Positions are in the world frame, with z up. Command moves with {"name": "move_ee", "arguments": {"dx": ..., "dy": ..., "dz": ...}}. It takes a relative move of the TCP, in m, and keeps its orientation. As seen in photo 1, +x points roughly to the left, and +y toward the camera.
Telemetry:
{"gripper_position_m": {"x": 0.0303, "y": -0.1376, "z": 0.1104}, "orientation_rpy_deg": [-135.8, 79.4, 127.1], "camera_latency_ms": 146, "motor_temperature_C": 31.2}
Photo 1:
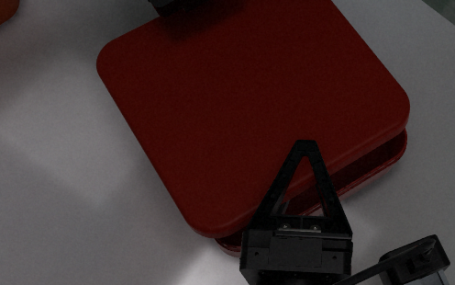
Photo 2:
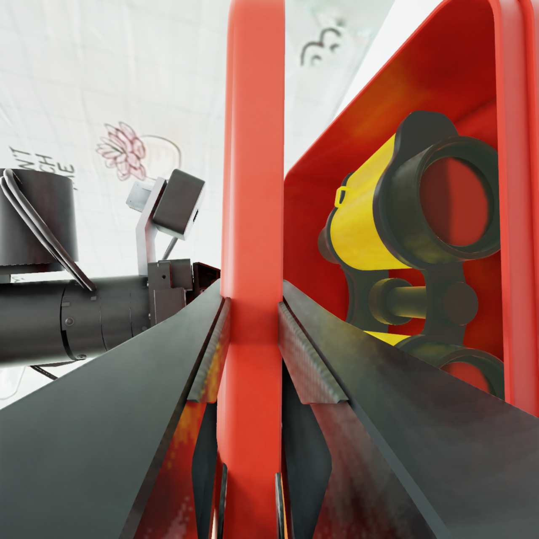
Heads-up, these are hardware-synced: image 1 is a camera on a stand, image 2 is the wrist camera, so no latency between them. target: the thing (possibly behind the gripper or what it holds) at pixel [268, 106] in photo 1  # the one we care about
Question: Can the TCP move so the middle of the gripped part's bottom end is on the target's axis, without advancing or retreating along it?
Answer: {"name": "move_ee", "arguments": {"dx": -0.0121, "dy": 0.0022, "dz": 0.0000}}
